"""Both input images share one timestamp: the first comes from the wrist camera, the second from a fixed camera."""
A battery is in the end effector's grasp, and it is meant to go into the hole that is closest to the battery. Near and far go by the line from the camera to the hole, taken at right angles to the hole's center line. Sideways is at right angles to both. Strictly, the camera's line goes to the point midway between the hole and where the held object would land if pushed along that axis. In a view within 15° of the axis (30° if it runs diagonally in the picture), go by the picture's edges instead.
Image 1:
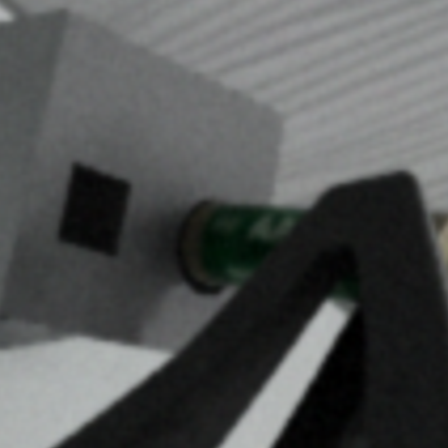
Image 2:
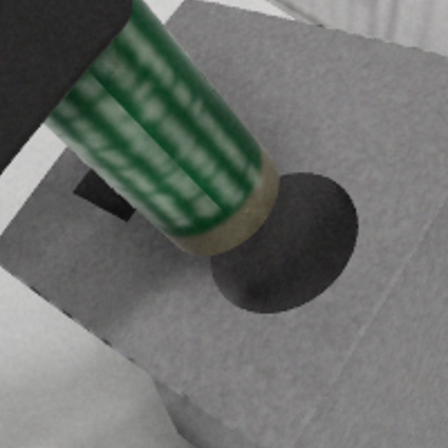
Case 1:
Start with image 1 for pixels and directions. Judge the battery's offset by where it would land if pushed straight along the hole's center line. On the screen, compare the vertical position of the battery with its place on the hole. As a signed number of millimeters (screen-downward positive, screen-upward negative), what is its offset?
-1 mm
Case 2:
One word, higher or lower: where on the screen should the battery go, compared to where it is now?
lower
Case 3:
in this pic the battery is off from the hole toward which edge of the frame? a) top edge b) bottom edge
a
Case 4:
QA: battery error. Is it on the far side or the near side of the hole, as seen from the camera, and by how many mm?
Near side, 6 mm
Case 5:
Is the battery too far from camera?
No
